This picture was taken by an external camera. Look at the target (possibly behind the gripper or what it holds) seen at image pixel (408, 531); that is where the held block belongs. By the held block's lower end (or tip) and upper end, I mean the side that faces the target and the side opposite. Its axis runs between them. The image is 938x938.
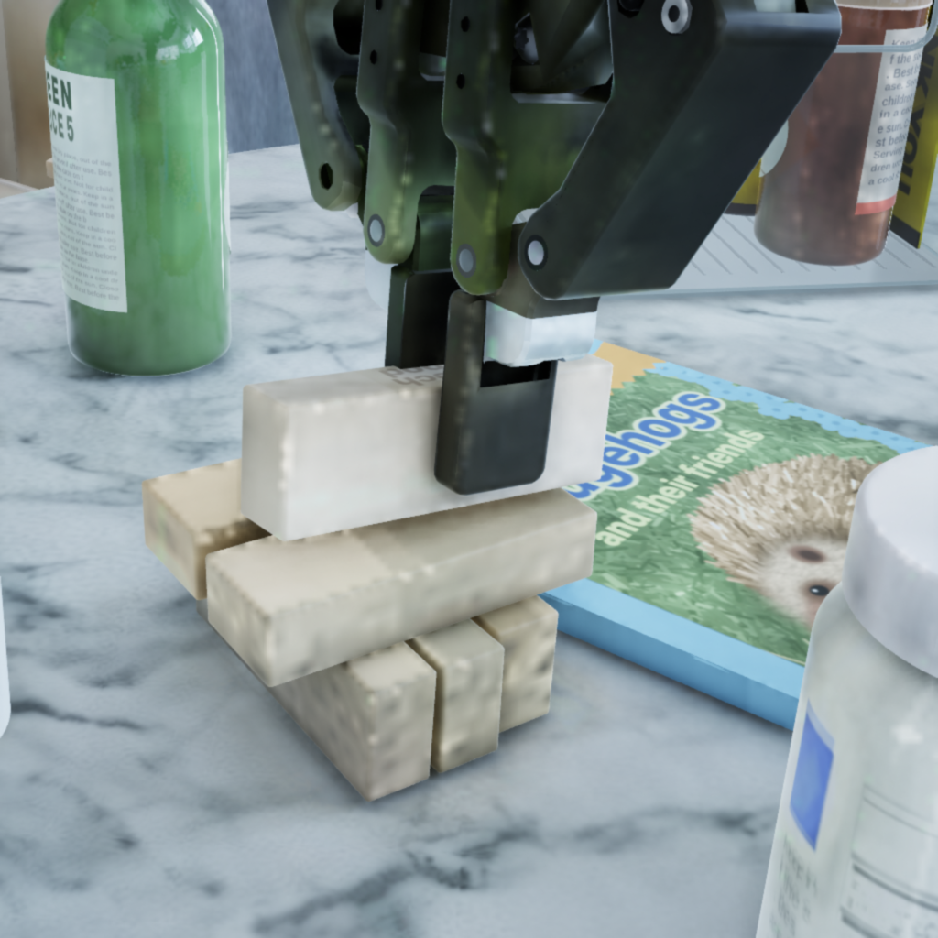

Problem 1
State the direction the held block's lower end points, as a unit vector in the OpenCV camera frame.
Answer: [-0.08, 0.94, 0.34]
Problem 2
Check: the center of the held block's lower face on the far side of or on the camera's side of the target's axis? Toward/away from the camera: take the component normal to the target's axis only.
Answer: Far side
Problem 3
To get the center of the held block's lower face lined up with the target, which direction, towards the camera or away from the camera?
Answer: Towards
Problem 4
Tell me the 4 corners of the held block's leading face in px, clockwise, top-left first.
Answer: [239, 514], [554, 457], [601, 480], [281, 543]
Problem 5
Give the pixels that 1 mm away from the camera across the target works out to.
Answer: 2.6
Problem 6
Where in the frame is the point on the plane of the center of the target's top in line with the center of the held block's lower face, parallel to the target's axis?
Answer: [428, 526]
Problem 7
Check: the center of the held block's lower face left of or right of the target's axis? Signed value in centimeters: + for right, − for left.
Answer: 0.39
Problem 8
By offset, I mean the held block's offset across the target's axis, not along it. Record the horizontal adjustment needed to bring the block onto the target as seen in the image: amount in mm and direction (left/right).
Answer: 3.9 mm left
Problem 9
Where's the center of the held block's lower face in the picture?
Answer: [430, 496]
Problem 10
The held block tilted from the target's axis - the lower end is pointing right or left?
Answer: Left
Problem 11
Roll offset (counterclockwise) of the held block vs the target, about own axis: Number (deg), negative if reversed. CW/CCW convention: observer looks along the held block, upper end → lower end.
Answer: 1
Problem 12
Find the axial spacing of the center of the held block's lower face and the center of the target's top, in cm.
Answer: 0.67
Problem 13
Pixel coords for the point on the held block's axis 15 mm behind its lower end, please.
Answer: [435, 422]
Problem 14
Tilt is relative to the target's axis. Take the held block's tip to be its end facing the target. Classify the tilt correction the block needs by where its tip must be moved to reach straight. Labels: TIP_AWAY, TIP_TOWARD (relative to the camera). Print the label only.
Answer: TIP_AWAY
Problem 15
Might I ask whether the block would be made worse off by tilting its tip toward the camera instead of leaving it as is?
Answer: Yes
